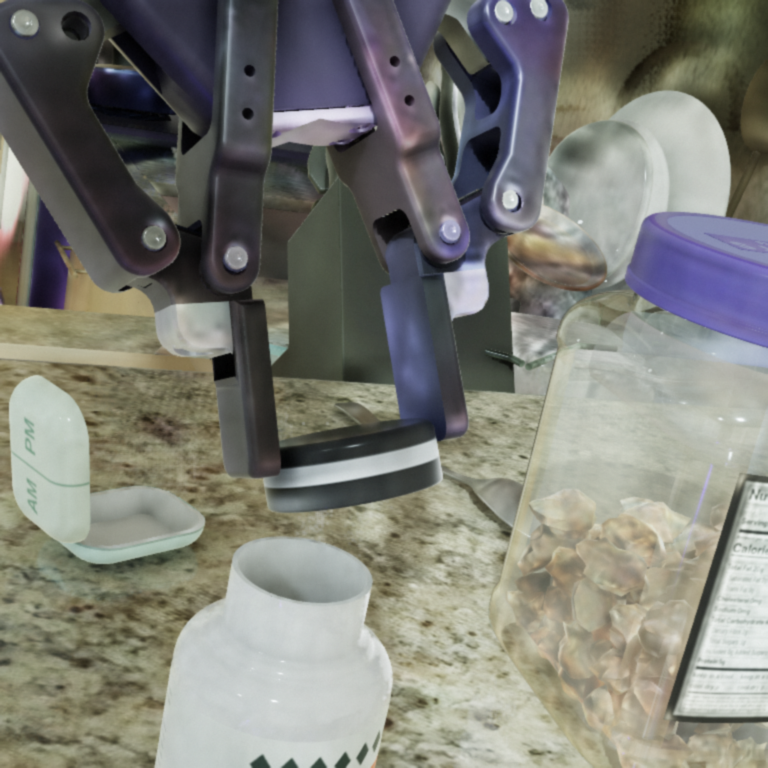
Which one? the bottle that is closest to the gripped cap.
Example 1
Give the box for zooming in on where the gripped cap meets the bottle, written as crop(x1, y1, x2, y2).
crop(170, 390, 490, 710)
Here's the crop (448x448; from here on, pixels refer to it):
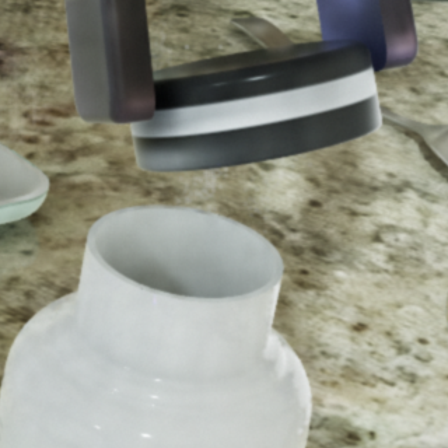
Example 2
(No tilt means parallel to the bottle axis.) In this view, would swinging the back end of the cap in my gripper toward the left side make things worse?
Yes
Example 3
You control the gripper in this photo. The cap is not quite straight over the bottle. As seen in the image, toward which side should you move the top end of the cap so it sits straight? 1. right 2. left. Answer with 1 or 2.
1
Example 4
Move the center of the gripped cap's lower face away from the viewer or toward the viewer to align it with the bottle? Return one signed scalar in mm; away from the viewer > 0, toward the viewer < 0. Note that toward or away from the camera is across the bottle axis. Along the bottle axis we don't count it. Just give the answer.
-10.4
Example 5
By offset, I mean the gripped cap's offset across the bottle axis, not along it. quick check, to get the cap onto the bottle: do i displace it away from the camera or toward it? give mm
toward the camera, 10.4 mm
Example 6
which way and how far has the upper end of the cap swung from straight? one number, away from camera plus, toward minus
+16°
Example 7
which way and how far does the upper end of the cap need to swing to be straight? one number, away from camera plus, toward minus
-16°
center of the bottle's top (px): (186, 251)
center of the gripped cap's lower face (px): (260, 145)
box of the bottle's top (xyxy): [88, 204, 283, 302]
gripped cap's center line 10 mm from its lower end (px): (249, 85)
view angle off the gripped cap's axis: 83°
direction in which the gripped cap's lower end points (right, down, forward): [0.17, 0.99, 0.04]
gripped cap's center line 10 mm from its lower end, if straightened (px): (271, 89)
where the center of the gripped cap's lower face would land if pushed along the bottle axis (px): (242, 232)
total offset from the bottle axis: 13.3 mm
